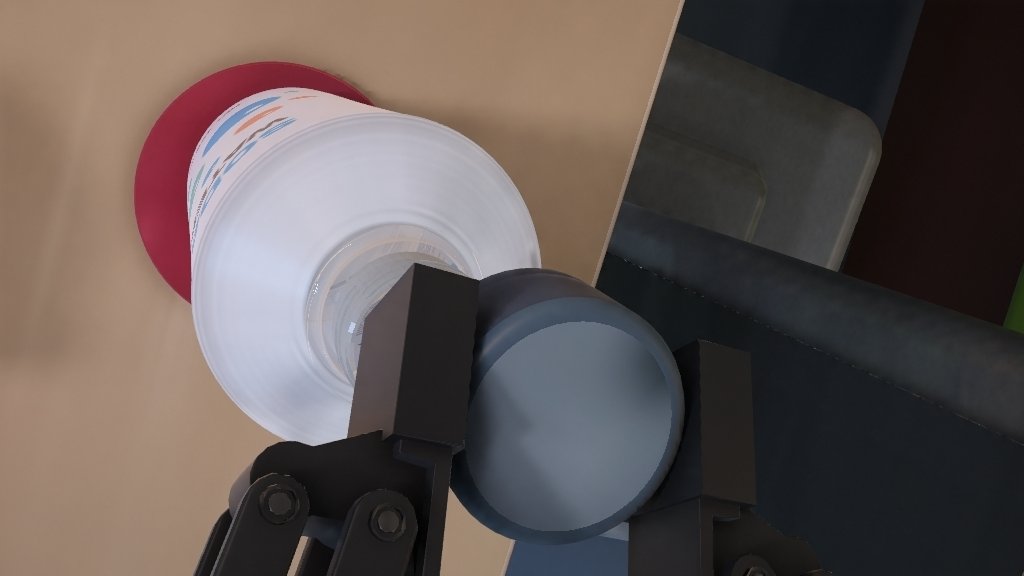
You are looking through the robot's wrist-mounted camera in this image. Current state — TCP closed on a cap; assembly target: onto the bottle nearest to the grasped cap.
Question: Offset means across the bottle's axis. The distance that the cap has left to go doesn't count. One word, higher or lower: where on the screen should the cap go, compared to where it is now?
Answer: lower
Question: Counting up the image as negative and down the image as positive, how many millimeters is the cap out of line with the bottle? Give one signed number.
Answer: -2.0 mm
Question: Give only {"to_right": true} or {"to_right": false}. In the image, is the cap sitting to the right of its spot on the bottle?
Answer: {"to_right": true}
